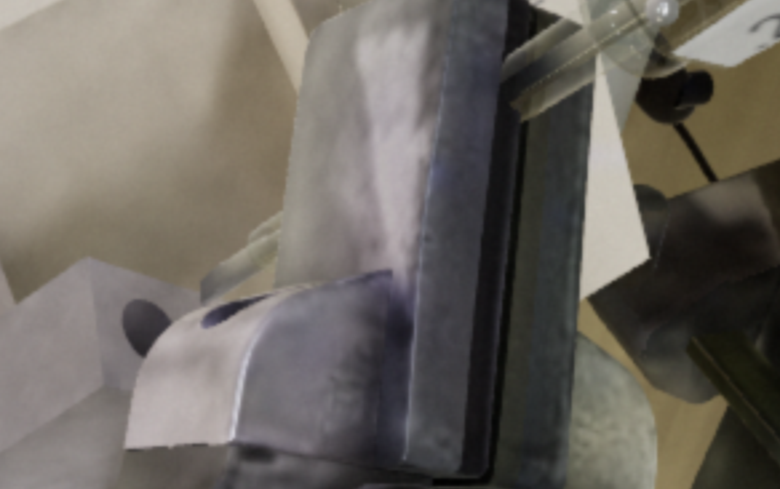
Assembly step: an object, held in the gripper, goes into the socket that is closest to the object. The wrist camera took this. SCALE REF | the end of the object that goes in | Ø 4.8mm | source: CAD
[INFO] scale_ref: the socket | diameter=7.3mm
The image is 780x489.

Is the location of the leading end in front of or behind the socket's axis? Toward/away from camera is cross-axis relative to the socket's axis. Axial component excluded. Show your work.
Leading end at (202, 293), socket at (150, 331)
Gap along the axis ≈ 4.2 mm
Pushed straight in, it lands at (173, 311)
Its miss has a component of 30.2 px away from the viewer
Scale that way ≈ 6.26 px/mm
Offset = 30.2 / 6.26 = 4.8 mm
Final answer: behind

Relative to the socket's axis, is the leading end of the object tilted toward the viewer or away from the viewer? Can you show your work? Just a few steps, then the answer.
If it were straight, the object would be seen about 54° from end-on
It's seen about 34° from end-on
Its rear end leans 54 - 34 = 20° toward the viewer, so its leading end points away from the viewer
Final answer: away

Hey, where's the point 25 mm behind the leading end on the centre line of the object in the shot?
(335, 206)

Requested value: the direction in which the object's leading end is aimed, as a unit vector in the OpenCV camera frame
[-0.63, 0.38, 0.68]

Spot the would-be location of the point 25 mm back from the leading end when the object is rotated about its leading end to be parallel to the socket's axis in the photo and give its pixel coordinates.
(386, 172)

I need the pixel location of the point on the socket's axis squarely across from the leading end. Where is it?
(179, 312)
